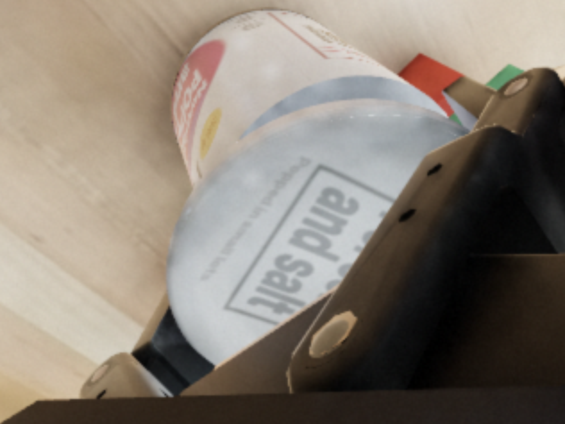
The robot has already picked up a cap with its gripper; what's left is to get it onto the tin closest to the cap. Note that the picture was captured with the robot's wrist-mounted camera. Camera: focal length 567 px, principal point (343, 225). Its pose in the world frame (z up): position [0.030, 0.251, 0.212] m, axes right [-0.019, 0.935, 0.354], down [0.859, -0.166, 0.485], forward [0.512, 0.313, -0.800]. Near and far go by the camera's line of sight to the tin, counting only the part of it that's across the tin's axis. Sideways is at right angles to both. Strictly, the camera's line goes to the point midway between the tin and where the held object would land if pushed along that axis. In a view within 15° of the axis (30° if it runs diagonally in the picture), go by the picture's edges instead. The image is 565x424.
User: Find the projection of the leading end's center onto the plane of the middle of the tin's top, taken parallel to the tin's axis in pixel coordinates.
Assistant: (313, 206)

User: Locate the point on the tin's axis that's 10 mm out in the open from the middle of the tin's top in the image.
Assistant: (360, 228)

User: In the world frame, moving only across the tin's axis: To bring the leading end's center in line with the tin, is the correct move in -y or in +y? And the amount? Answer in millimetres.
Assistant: +y, 9 mm

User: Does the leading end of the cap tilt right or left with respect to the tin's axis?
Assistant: right

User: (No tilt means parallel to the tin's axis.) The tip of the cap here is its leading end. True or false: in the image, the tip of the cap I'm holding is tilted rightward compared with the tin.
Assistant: True

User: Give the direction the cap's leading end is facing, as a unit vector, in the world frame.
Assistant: [-0.06, 0.18, -0.98]

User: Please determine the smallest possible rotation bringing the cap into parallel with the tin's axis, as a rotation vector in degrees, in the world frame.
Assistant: [-11, -3, 0]

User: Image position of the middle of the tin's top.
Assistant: (346, 210)

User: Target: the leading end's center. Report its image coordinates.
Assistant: (350, 261)

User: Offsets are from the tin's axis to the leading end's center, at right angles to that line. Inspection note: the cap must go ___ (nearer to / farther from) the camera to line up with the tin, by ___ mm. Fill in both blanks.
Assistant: Farther from, 7 mm

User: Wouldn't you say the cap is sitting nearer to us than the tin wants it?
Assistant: Yes

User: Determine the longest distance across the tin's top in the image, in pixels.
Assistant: 274 px

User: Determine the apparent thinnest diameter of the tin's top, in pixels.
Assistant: 223 px

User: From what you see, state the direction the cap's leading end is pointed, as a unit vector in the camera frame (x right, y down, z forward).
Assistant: [-0.18, -0.55, 0.81]

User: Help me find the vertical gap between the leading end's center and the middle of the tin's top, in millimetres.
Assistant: 27 mm

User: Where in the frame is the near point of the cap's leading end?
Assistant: (252, 128)

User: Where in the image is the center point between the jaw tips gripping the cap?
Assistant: (334, 200)
